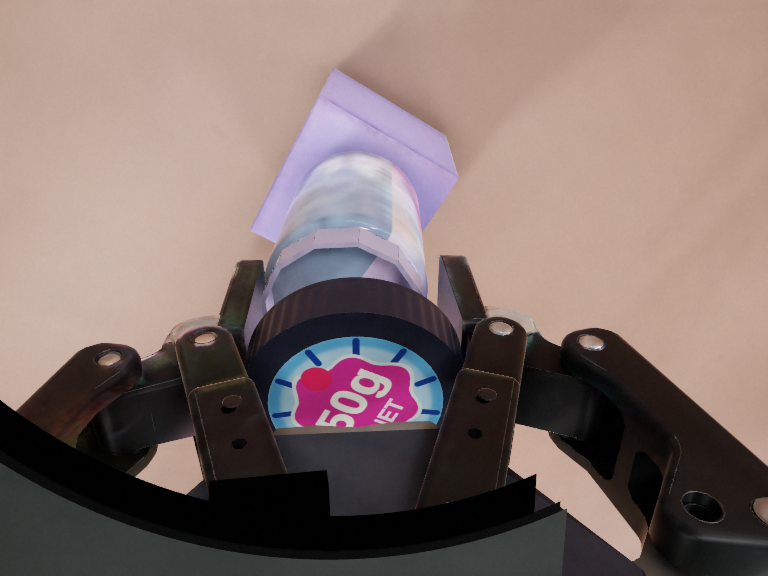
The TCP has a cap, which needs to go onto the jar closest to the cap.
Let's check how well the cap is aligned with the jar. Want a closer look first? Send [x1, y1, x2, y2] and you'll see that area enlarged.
[180, 160, 500, 480]
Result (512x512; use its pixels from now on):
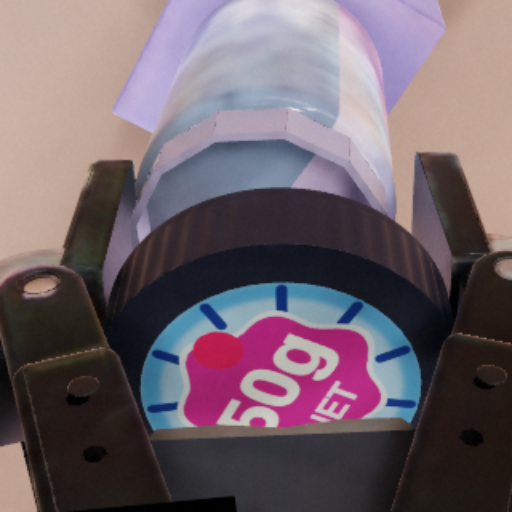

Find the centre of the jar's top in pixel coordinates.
[260, 248]

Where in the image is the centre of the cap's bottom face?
[280, 330]

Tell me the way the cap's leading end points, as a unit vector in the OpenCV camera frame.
[-0.04, -0.55, 0.83]

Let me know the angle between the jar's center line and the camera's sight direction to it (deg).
32°

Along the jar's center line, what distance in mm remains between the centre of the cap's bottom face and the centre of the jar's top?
23.7 mm

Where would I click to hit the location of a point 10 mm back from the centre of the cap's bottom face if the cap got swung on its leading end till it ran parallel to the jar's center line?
[276, 371]

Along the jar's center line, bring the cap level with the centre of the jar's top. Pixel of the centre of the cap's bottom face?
[287, 248]

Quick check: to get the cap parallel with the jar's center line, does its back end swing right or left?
left

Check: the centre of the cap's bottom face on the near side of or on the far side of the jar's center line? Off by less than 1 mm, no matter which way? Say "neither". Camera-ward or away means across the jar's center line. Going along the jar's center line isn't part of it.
neither

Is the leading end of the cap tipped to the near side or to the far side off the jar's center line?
near side

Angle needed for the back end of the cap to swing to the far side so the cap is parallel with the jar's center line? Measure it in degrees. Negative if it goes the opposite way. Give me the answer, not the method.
-4

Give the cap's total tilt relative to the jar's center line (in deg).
5°

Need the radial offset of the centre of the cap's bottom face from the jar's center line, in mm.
4.6 mm
